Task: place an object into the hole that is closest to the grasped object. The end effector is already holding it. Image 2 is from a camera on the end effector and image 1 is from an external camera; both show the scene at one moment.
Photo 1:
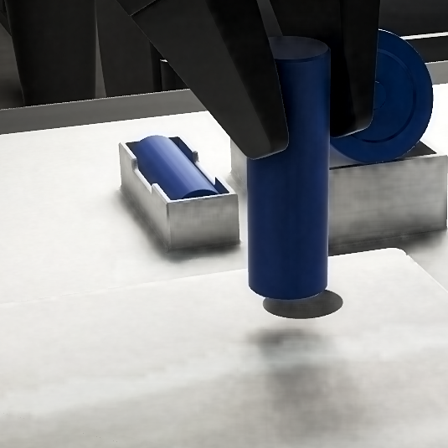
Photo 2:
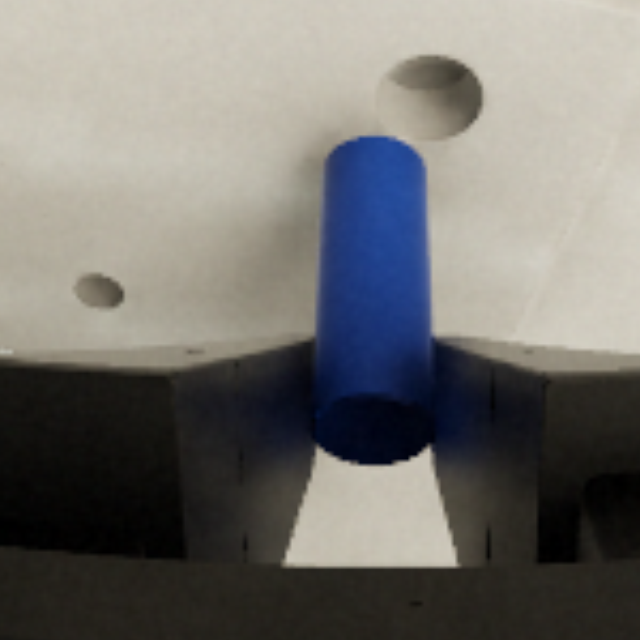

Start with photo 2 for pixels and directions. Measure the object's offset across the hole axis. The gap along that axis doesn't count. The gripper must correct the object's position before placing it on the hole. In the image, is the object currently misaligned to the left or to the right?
To the left

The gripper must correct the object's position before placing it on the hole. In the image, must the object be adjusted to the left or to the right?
To the right

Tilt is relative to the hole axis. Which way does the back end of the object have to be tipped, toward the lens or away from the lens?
Toward the lens

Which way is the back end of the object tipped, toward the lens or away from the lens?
Away from the lens

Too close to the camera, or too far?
Too far.
